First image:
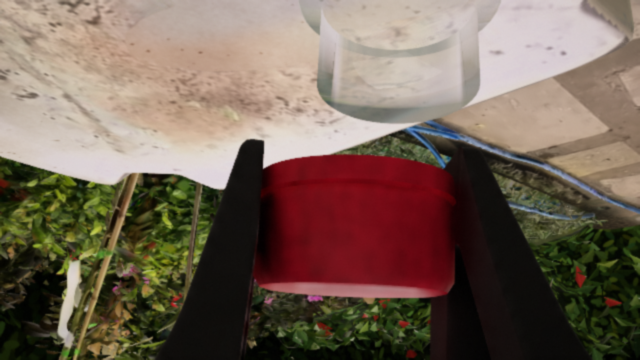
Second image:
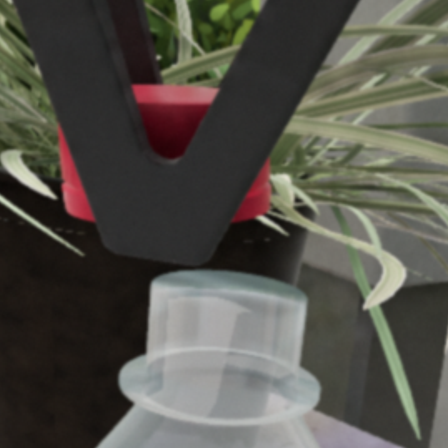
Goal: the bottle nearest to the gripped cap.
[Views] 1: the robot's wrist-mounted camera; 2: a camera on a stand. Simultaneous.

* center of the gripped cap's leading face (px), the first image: (355, 181)
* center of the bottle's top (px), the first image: (397, 88)
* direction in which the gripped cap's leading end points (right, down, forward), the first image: [0.04, -0.97, 0.24]
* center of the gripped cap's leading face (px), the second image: (171, 206)
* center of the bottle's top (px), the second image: (231, 290)
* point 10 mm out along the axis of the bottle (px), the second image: (236, 231)
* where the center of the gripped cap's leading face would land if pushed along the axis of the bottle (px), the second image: (166, 275)
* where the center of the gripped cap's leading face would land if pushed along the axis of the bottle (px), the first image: (357, 116)
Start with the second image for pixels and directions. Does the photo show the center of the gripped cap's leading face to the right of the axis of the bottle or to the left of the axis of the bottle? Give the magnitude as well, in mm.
left, 10 mm
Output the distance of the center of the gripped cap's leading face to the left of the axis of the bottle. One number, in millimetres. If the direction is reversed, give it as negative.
10
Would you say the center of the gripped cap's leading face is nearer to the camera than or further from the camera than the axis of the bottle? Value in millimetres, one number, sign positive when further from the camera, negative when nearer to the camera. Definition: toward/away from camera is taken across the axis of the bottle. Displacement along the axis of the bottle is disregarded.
6
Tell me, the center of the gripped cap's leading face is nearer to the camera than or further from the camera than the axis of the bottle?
further
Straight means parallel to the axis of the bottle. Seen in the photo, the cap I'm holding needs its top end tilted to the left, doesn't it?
No
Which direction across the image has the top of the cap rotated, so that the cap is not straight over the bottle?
Left
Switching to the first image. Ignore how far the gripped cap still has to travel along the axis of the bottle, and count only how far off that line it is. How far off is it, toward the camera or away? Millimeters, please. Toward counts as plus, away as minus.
-10 mm
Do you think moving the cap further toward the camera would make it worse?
No
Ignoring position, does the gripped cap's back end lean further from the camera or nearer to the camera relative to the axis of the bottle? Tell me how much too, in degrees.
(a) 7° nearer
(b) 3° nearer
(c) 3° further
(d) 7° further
d
